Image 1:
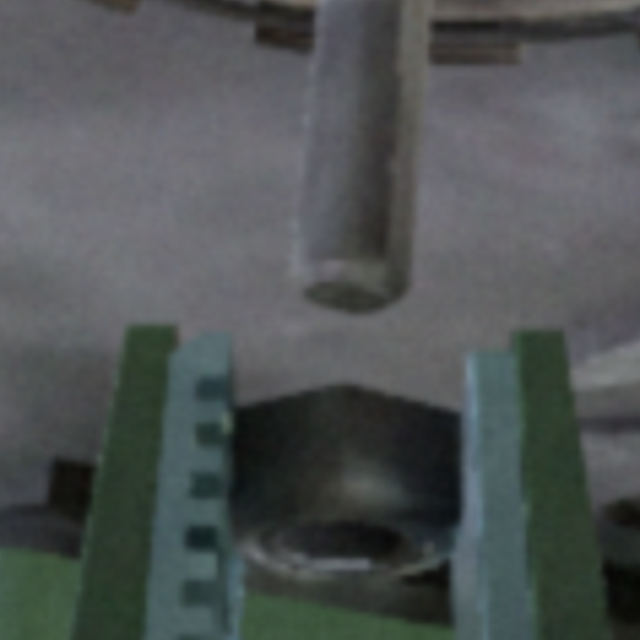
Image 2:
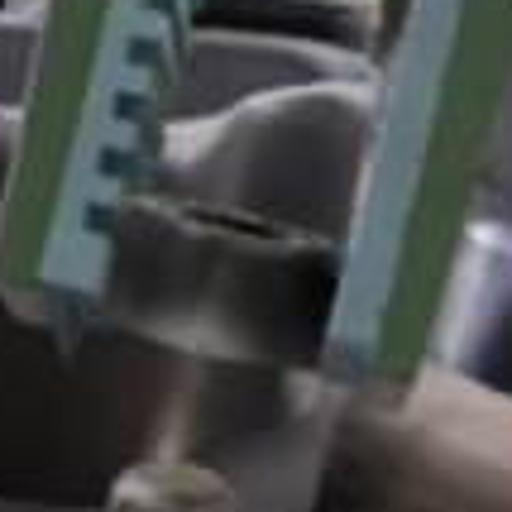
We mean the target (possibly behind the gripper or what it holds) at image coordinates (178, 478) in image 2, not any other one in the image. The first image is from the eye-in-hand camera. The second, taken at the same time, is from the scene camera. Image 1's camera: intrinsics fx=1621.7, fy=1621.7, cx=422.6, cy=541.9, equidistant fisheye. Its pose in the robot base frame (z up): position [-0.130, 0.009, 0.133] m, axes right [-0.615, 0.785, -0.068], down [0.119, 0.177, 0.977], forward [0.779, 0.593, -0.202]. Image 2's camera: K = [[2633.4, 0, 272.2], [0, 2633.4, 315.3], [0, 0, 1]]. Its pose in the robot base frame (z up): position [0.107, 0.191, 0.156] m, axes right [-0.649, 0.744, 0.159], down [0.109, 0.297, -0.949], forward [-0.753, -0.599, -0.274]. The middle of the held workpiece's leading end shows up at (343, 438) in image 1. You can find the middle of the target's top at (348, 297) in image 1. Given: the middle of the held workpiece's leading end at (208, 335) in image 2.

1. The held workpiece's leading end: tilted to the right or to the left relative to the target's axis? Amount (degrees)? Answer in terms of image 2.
Left, 4 deg
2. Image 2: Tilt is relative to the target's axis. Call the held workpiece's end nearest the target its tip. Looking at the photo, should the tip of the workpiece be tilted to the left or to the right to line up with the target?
To the right.
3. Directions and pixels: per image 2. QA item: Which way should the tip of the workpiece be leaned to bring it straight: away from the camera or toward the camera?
The tip should be leaned 8° away from the camera.
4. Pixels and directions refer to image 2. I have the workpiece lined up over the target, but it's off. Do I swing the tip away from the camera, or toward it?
Away from the camera.
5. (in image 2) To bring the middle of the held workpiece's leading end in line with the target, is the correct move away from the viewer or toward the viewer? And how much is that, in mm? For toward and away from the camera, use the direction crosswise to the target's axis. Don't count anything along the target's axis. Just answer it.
Toward, 0.5 mm
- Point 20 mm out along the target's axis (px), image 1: (326, 557)
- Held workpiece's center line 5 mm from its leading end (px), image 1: (342, 502)
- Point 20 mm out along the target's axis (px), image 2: (219, 219)
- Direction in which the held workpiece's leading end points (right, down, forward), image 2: [-0.24, 0.96, 0.14]
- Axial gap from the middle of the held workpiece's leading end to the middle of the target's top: 11.2 mm
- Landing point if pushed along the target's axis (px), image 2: (186, 477)
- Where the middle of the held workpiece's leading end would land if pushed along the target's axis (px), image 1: (355, 295)
